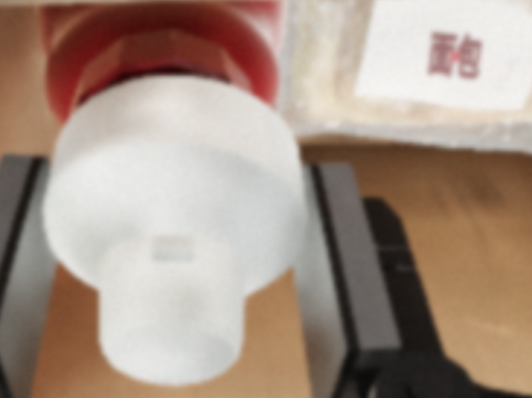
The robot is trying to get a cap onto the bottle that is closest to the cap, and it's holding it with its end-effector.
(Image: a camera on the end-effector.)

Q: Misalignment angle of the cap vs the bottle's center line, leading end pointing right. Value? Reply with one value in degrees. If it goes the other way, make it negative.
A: 4
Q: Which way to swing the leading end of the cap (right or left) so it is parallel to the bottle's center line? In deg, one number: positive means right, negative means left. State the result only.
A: -4
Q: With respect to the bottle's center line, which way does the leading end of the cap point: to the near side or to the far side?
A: near side
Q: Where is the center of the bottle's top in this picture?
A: [164, 149]
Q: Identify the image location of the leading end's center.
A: [177, 169]
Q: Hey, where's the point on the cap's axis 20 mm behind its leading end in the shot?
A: [173, 265]
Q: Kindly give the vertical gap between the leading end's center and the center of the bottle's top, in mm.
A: 6.3
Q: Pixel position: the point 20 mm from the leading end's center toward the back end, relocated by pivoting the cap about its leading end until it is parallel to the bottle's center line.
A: [181, 243]
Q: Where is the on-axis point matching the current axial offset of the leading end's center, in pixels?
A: [164, 168]
